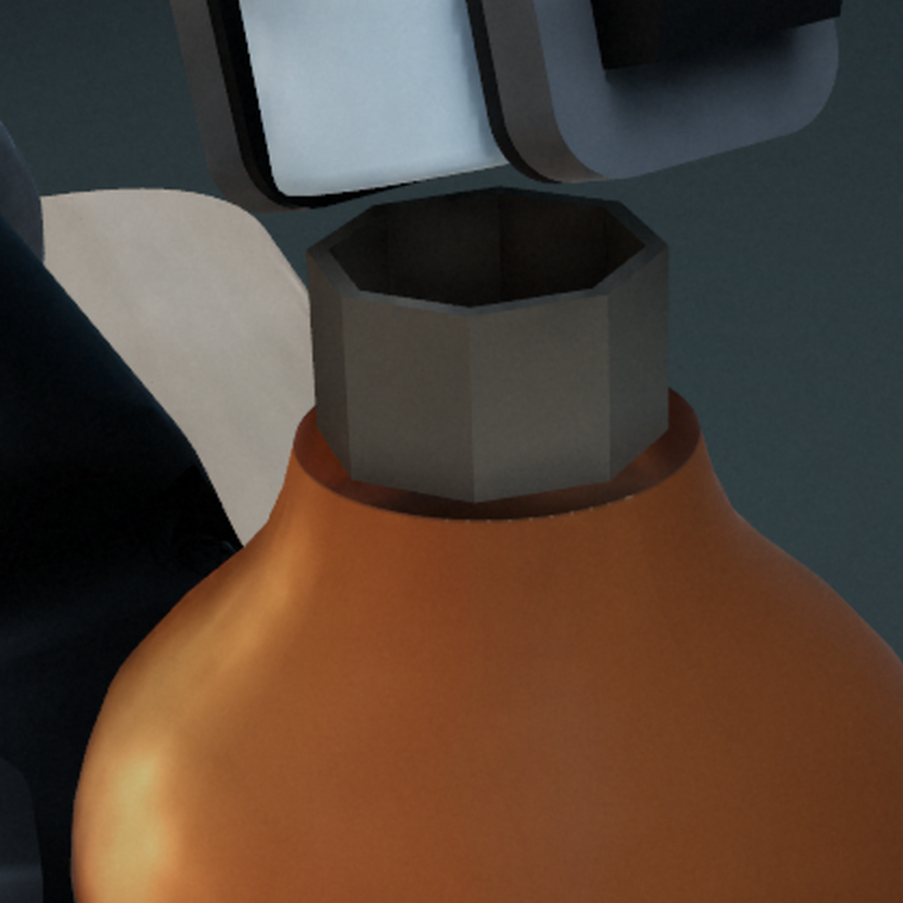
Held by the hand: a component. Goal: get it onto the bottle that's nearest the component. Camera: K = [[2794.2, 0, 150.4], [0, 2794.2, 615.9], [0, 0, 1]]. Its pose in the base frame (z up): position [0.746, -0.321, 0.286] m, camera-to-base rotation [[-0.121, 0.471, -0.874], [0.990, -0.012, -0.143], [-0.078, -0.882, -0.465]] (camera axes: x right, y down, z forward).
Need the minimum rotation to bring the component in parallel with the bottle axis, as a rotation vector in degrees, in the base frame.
[-9, 15, 0]
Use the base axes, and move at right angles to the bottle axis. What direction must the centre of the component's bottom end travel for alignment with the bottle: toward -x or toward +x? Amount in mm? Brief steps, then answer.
Move to the right ≈ -0.9 mm, along [-0.02, 1.00, 0.00]
Move away from the viewer ≈ 0.4 mm, along [-1.00, -0.02, 0.00]
x: -0.9 × -0.02 + 0.4 × -1.0 = -0.4 mm
Answer: -x, 0.4 mm
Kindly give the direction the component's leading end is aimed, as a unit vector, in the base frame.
[0.26, 0.16, -0.95]
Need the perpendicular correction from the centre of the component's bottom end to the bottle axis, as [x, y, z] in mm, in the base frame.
[-0.4, -0.9, 0.0]
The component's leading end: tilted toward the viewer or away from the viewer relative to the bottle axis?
Toward
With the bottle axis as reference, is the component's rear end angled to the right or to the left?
Left
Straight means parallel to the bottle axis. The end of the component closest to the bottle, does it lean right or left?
It leans right.
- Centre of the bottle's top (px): (485, 246)
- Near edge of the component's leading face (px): (486, 169)
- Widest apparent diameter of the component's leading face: 452 px
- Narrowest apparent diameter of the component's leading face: 25 px
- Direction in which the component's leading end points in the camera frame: [0.20, 0.96, 0.19]
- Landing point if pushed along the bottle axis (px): (498, 248)
